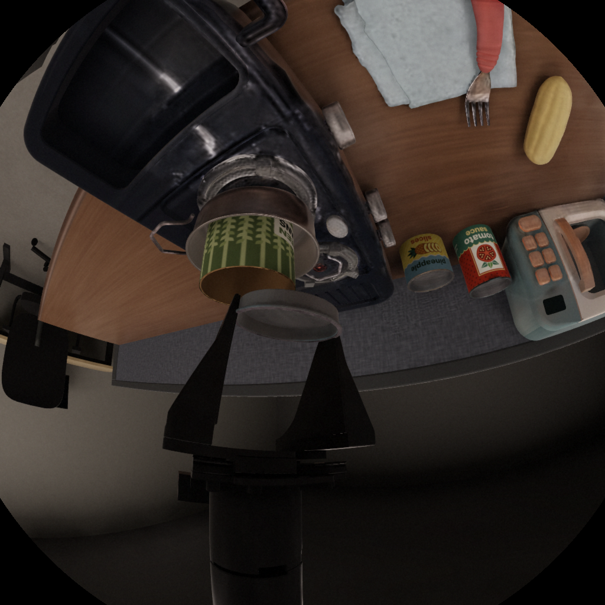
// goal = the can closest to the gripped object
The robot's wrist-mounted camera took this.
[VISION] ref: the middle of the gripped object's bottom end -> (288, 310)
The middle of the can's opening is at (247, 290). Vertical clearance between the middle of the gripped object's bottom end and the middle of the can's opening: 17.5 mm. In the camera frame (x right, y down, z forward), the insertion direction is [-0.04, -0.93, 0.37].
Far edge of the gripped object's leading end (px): (285, 324)
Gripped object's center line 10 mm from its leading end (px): (286, 326)
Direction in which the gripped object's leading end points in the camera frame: [0.11, -0.92, 0.38]
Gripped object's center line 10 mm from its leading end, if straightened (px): (289, 326)
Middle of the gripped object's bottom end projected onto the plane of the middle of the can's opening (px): (287, 283)
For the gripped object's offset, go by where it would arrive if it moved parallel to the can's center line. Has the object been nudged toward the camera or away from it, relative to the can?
Toward it
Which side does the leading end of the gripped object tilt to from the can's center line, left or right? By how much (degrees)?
9° right
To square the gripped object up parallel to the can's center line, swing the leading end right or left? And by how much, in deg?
9° left
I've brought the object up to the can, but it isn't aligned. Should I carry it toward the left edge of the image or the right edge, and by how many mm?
The left edge, 26 mm
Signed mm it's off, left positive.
-26 mm
